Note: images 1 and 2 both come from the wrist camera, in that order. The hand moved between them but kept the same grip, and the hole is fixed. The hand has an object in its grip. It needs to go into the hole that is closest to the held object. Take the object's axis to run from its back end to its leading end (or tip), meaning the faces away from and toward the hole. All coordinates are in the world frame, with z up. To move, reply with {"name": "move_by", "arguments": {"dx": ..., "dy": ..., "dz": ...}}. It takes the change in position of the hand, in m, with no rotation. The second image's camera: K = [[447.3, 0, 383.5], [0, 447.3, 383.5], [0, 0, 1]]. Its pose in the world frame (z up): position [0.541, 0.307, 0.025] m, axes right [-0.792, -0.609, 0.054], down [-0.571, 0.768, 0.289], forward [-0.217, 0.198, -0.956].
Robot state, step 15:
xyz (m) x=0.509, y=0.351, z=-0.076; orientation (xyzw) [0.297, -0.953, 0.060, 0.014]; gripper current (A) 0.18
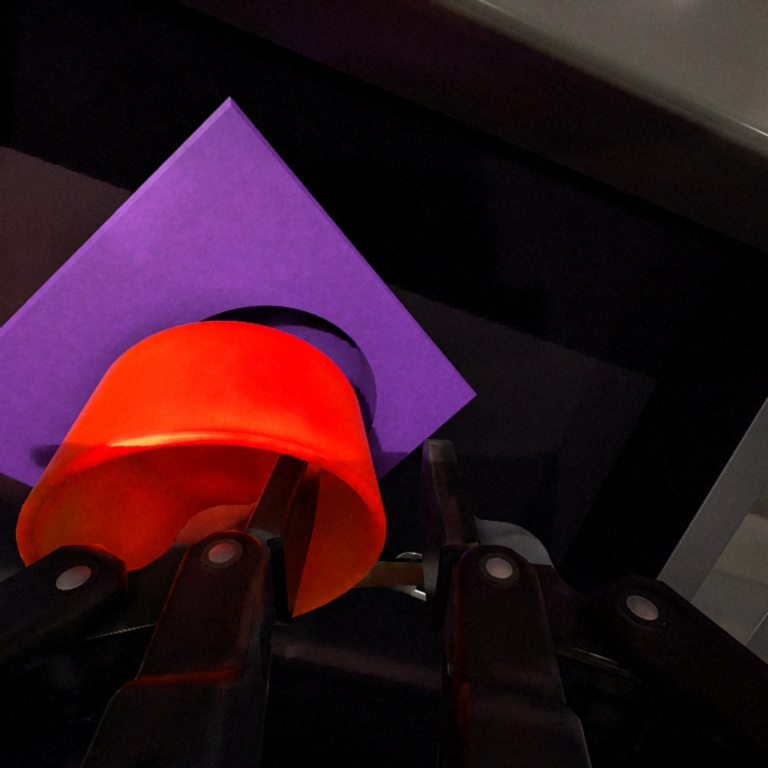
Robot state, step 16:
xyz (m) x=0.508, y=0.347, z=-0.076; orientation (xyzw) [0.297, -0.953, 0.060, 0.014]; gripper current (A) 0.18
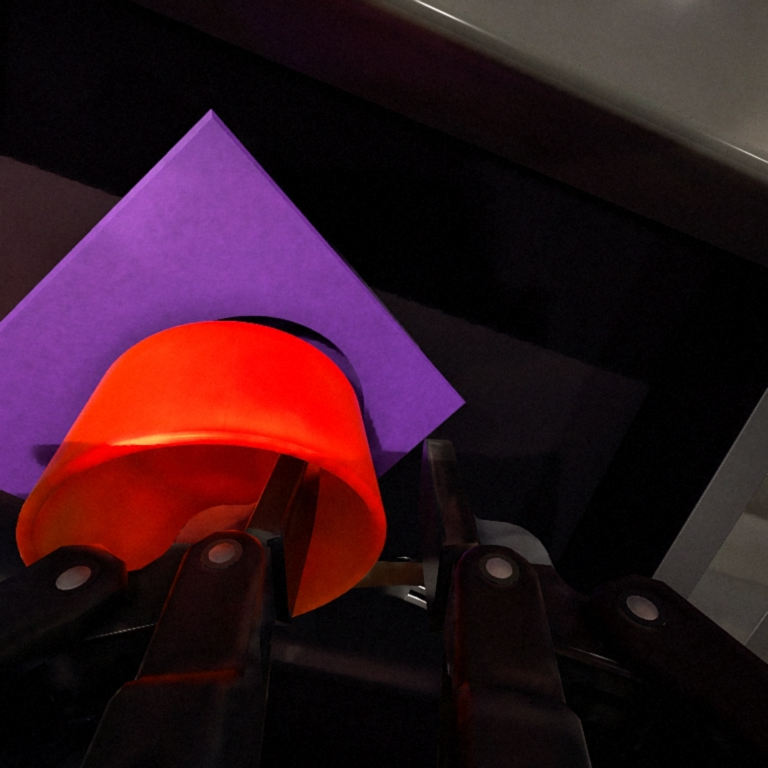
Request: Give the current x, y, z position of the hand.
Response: x=0.508, y=0.347, z=-0.076

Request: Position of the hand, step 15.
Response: x=0.509, y=0.351, z=-0.076

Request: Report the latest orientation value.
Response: [0.297, -0.953, 0.060, 0.014]
